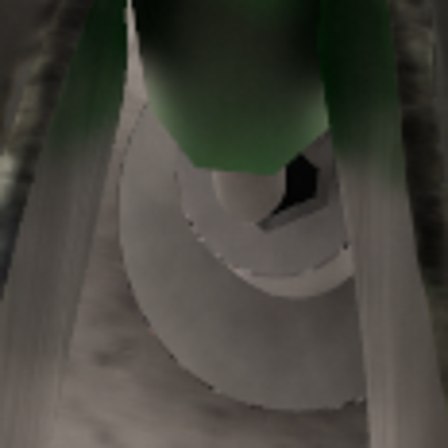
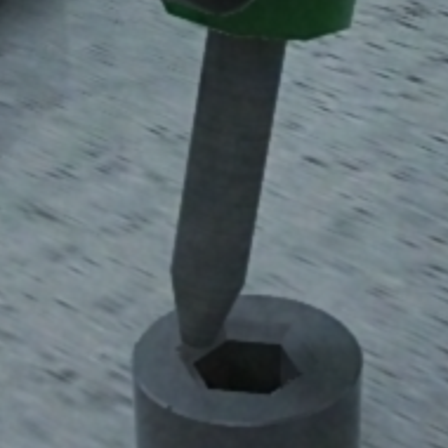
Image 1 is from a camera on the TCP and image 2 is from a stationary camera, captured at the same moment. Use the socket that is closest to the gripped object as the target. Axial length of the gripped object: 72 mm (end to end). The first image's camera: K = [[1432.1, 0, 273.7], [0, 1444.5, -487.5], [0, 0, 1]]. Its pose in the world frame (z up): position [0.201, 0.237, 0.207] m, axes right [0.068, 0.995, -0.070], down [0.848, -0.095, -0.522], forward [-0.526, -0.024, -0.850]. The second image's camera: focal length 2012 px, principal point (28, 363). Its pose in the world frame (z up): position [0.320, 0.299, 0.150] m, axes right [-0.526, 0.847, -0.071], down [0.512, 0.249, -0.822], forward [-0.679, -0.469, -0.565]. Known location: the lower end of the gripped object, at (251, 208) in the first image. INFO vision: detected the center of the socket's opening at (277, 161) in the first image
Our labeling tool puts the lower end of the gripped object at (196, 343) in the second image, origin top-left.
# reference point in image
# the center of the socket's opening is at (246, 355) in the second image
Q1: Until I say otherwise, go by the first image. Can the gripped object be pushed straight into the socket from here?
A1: Not yet. Tilt the gripped object's rear end 3.6° left and 12.8° down in the image, pivoting on its bottom. Move the gripped object 2.4 mm right and 4.9 mm up in the image. Then push it straight in.
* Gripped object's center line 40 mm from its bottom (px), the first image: (243, 37)
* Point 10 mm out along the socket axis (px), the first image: (270, 147)
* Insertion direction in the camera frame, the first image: [0.07, 0.52, 0.85]
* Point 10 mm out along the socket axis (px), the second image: (245, 266)
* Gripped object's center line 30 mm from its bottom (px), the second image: (247, 33)
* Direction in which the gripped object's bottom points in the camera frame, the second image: [-0.11, 0.89, 0.44]
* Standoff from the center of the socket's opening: 3.5 mm
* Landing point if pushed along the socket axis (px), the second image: (197, 373)
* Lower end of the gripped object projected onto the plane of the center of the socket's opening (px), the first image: (254, 212)
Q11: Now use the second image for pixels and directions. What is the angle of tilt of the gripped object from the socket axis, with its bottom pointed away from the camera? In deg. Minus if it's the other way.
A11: -9.0
